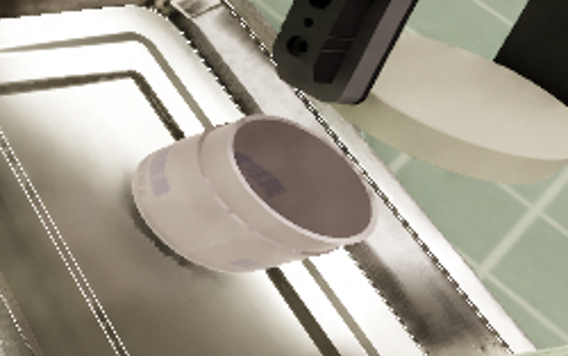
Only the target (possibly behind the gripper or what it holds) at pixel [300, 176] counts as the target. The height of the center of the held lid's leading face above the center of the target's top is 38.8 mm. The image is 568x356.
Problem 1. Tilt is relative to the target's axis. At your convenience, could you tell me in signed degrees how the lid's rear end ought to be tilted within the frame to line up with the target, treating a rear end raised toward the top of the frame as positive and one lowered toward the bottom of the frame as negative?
-19°
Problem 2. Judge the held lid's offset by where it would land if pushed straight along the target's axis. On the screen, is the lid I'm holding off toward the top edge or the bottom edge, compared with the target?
top
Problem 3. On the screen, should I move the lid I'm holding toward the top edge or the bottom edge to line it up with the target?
bottom
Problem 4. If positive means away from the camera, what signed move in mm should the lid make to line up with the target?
-5.6 mm
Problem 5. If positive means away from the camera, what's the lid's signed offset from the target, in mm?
+5.6 mm
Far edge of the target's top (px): (350, 159)
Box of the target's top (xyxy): [226, 114, 378, 244]
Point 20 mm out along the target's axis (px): (361, 156)
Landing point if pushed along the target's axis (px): (299, 157)
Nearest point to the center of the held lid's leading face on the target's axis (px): (427, 134)
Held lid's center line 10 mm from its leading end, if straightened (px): (461, 100)
